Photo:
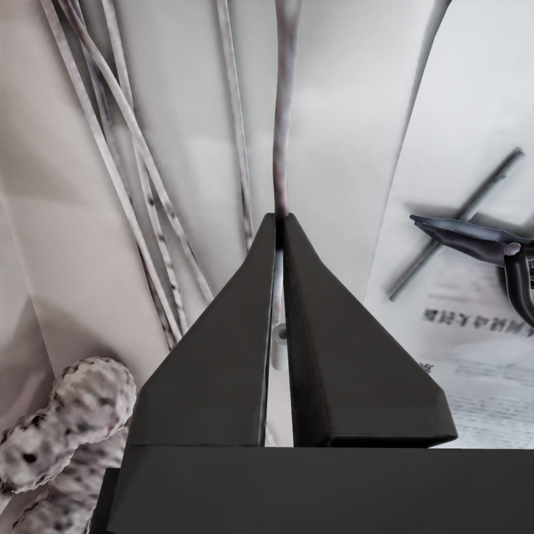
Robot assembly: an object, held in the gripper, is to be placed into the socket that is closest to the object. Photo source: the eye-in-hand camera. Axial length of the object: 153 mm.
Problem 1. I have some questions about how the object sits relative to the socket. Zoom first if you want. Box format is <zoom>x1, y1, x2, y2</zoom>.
<zoom>230, 270, 330, 370</zoom>
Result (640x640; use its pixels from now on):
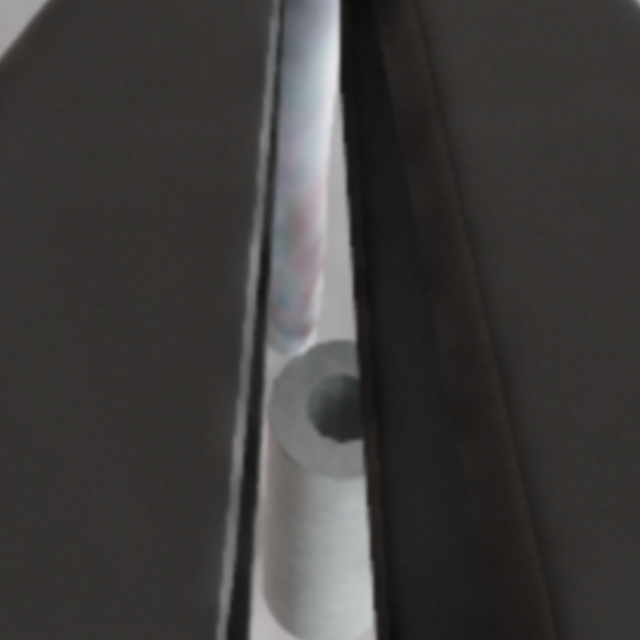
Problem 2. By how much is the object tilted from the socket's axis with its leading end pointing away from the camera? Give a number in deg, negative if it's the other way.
0
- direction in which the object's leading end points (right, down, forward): [0.01, 0.59, 0.81]
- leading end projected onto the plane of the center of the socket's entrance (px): (288, 343)
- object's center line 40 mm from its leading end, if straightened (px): (302, 83)
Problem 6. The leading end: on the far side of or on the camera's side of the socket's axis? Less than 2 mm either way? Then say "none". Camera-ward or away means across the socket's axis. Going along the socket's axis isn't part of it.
far side
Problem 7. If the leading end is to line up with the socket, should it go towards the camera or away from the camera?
towards
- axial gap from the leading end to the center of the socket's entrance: 2.1 mm
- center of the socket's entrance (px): (343, 408)
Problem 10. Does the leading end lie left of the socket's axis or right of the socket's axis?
left
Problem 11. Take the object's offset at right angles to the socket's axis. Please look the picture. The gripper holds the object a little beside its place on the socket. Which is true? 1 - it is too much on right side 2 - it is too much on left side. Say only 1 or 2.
2
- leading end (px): (288, 332)
